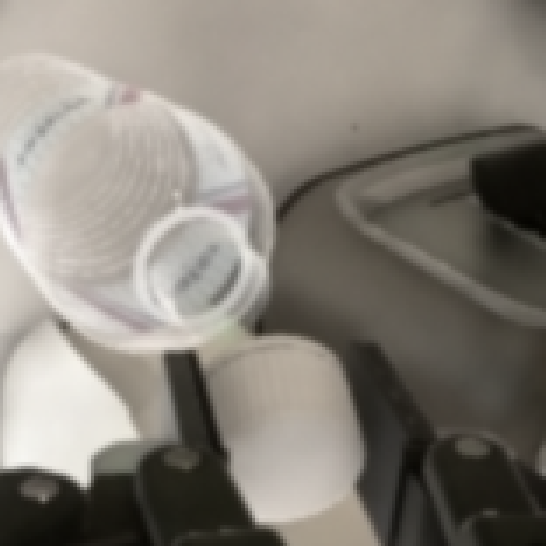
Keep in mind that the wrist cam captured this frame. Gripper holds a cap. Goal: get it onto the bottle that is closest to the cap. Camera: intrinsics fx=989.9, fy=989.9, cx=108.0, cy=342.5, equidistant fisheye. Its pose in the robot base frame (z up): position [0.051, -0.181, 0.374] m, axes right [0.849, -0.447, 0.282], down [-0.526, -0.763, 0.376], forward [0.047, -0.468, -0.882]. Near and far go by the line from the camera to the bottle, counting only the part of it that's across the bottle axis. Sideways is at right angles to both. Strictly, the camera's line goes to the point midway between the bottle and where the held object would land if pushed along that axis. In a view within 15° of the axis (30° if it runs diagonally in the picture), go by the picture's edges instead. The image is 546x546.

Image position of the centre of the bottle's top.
(222, 292)
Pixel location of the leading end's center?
(268, 395)
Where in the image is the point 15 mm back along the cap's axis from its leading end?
(282, 458)
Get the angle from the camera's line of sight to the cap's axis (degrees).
45.5°
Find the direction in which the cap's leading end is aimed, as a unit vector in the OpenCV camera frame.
[-0.04, -0.66, 0.75]
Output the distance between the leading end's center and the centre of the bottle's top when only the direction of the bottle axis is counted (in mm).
41.6 mm
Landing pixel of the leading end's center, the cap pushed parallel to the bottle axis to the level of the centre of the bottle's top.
(185, 311)
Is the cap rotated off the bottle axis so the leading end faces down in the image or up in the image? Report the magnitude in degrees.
up, 22.7°
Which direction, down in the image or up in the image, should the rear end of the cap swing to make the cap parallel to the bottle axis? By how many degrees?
up, 22.7°
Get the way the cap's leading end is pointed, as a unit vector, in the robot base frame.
[0.35, 0.17, -0.92]
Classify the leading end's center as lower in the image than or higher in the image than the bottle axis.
lower
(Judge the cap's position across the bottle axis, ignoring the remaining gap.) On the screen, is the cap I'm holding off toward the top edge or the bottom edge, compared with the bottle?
bottom
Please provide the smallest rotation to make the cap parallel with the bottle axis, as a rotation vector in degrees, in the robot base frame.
[-10, 21, 0]
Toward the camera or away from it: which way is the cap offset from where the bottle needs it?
Toward
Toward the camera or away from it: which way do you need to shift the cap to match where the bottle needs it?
Away
